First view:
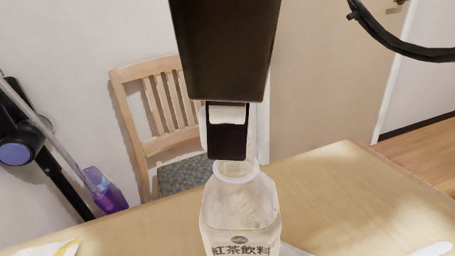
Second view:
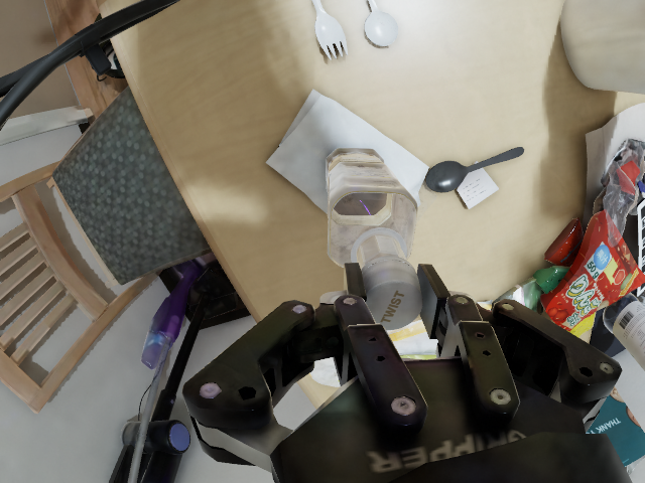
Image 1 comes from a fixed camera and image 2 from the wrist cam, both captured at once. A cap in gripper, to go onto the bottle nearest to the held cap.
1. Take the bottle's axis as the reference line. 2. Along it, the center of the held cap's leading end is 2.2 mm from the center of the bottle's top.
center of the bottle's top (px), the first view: [233, 141]
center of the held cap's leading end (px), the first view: [226, 140]
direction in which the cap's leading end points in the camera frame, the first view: [0.10, 0.87, 0.49]
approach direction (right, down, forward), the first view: [0.09, 0.86, 0.50]
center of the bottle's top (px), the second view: [384, 272]
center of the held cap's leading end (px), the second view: [386, 282]
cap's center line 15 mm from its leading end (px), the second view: [390, 299]
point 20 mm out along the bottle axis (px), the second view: [390, 294]
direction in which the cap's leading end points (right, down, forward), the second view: [0.03, -0.44, 0.90]
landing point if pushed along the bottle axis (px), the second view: [386, 280]
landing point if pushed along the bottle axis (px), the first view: [226, 142]

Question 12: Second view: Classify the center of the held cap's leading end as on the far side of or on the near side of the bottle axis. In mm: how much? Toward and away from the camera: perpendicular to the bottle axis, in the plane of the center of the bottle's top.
4.9 mm to the far side
